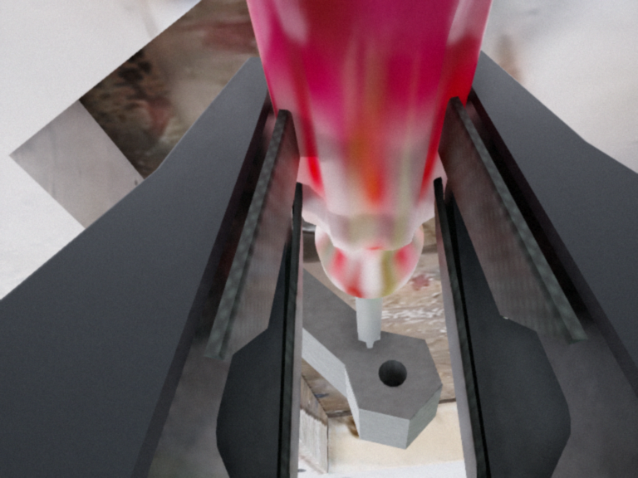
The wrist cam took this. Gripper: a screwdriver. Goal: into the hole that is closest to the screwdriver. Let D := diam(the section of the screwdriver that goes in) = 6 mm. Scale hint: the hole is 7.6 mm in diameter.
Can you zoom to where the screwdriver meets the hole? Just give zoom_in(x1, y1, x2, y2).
zoom_in(310, 280, 450, 420)
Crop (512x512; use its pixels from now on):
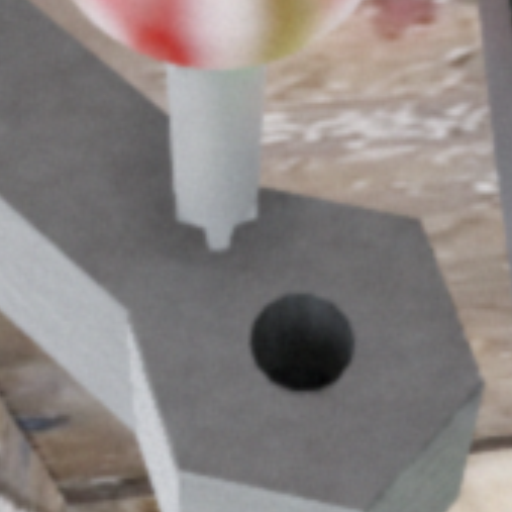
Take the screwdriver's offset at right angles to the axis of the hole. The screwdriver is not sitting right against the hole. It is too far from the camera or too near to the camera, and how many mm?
Too far from the camera, by 8.6 mm.
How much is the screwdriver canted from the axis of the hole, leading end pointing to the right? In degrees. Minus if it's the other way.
-1
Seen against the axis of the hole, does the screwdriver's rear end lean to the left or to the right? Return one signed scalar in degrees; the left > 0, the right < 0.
-1
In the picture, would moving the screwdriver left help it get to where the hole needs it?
No
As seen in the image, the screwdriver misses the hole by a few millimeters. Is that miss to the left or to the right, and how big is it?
To the left, 6.5 mm
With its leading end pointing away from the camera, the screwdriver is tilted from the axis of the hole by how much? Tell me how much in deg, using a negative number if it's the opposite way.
+11
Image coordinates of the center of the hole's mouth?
[302, 341]
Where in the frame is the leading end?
[216, 221]
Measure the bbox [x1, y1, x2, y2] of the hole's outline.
[250, 293, 354, 390]
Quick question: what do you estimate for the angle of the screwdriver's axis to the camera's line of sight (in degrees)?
12
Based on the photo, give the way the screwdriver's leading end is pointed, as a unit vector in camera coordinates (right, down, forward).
[0.06, 0.34, 0.94]
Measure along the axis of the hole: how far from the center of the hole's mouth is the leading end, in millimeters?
1.5 mm
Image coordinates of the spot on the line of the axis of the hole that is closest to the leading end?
[302, 334]
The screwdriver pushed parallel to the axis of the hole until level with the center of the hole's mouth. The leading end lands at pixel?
[216, 229]
